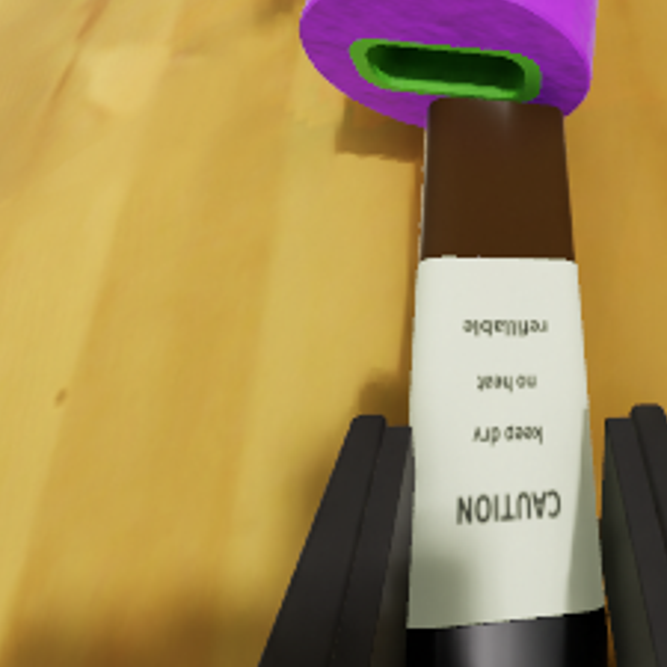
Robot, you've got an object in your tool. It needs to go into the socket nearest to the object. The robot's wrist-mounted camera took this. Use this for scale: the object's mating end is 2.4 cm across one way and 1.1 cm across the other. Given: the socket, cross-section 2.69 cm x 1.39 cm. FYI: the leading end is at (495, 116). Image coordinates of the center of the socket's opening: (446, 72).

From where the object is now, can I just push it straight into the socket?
No. Swing the object's back end 8 degrees to the left and 4 degrees further from the camera, pivoting on its leading end. Turn it 13 degrees anticlockwise, as seen from its back end. Move the object 10 mm to the left and 6 mm nearer to the camera. Then slide it straight in.
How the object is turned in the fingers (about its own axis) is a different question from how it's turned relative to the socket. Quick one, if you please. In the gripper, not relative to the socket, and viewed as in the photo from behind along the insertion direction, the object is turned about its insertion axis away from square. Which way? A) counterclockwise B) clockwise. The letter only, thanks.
B
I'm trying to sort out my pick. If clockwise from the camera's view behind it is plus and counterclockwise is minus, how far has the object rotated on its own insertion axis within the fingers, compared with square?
11°
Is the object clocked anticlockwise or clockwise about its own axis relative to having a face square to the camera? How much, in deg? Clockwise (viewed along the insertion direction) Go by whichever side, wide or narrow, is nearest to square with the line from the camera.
Clockwise, 11 degrees
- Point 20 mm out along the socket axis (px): (422, 182)
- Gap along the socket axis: 4 mm
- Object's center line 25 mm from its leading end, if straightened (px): (472, 256)
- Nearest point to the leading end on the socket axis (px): (442, 91)
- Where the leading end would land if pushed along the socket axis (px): (498, 98)
